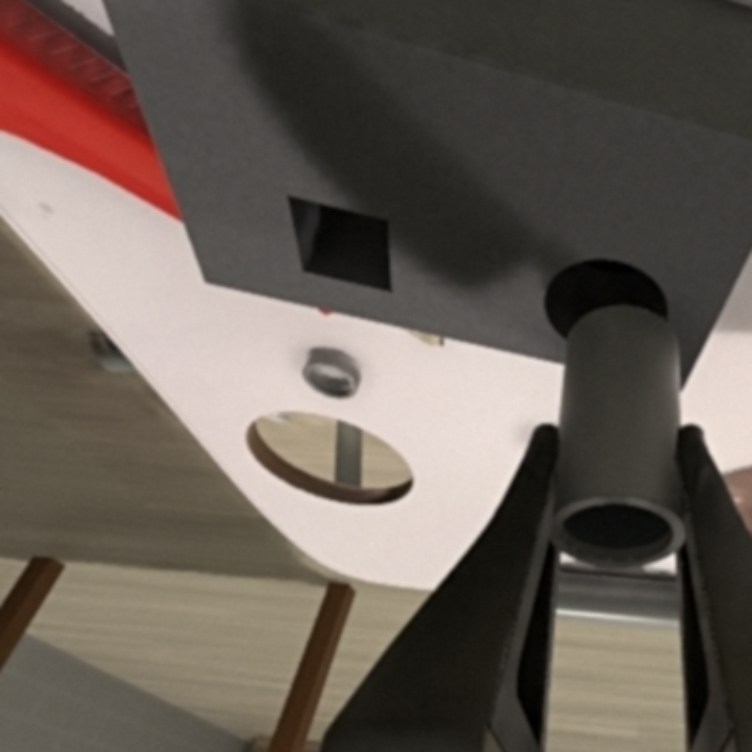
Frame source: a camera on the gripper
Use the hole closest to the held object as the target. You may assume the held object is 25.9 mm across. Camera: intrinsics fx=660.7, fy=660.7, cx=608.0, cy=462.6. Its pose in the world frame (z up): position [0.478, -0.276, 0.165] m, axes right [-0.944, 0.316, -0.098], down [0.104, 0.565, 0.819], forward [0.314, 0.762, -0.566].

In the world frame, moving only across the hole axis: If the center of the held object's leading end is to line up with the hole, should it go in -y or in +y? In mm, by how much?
-y, 9.1 mm
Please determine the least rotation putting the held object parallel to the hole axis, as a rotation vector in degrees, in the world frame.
[-1, 4, 0]
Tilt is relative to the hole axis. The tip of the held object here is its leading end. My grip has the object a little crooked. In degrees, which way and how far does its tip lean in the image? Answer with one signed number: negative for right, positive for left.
3°
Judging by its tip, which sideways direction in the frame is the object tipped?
Left
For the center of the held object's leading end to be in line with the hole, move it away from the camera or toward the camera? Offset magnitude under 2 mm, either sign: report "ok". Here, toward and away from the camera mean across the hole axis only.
toward
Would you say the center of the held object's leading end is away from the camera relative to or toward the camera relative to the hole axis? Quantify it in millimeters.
away, 7.8 mm
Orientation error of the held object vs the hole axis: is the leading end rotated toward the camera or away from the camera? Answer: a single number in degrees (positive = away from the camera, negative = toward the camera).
3
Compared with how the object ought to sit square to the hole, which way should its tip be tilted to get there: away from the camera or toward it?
Toward it
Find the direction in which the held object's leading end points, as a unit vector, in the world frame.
[0.07, 0.02, -1.00]
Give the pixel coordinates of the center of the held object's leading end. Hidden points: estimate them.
(622, 348)
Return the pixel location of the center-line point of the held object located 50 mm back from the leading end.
(616, 534)
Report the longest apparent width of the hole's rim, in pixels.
125 px
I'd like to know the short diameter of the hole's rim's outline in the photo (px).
94 px
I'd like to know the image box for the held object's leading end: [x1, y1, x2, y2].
[566, 304, 678, 387]
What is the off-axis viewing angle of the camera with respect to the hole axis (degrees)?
43°
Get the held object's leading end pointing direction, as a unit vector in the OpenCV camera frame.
[0.03, -0.80, 0.60]
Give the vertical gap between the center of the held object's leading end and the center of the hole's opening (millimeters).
3.5 mm
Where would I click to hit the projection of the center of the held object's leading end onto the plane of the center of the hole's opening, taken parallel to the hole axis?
(623, 338)
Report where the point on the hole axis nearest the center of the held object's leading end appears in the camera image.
(604, 321)
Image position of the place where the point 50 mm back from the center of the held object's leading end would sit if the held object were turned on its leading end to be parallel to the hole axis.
(599, 538)
